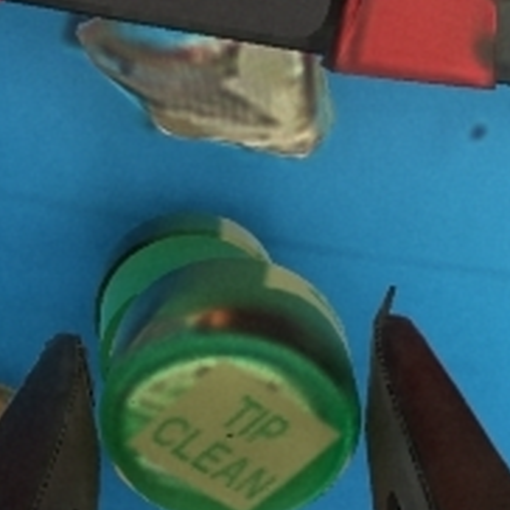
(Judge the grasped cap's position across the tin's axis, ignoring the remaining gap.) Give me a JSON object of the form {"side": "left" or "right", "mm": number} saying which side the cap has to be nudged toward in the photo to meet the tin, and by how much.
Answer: {"side": "left", "mm": 4.1}

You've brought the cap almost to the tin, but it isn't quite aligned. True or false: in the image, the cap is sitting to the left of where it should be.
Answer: False

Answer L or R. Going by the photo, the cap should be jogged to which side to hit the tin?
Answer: L

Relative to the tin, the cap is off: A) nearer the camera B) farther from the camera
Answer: A

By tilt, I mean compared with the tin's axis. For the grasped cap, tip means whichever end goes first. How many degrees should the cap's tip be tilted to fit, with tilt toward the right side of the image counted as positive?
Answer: -7°

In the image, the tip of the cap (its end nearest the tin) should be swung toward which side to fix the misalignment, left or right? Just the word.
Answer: left
